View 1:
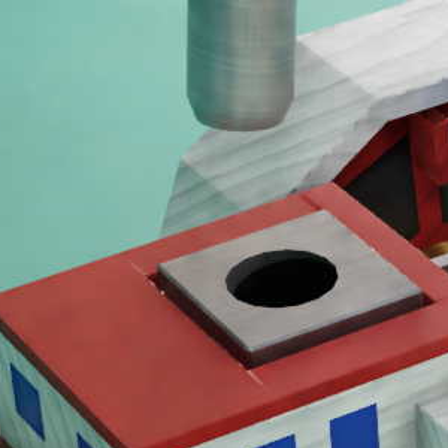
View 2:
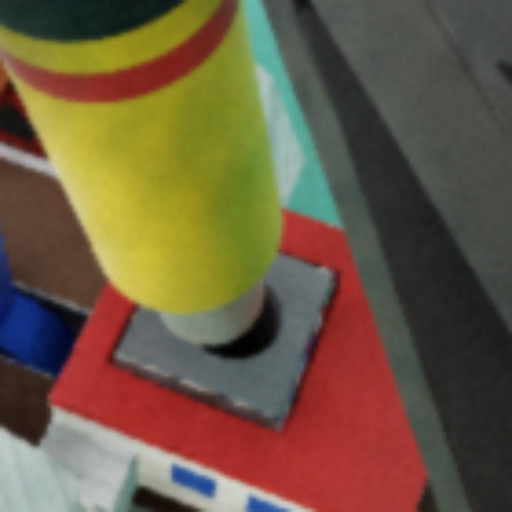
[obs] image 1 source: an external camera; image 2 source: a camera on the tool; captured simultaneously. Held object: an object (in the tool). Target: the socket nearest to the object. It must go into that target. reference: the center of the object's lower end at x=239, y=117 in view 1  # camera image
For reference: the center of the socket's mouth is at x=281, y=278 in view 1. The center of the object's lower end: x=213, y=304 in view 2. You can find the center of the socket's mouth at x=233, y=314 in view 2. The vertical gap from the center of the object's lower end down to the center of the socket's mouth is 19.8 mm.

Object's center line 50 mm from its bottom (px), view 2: x=141, y=80
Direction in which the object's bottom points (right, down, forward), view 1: [-0.05, 0.92, 0.38]
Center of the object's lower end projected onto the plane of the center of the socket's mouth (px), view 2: x=208, y=366
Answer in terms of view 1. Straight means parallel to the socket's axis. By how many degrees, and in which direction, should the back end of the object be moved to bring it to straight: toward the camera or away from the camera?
9.1°, toward the camera
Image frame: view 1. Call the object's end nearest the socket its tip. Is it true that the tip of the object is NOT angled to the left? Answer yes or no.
no
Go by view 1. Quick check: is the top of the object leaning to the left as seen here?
No.
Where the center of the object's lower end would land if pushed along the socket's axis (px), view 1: x=250, y=247
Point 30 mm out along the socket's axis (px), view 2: x=247, y=209
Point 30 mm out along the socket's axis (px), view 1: x=265, y=75
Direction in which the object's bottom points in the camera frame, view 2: [0.16, 0.56, 0.82]
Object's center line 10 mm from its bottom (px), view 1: x=241, y=43
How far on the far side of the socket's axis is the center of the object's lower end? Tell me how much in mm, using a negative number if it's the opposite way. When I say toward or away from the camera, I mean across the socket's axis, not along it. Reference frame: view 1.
9
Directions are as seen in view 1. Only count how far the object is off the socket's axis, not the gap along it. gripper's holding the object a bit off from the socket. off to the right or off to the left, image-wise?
to the left
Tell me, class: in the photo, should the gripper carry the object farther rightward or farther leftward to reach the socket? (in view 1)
It should carry it farther rightward.
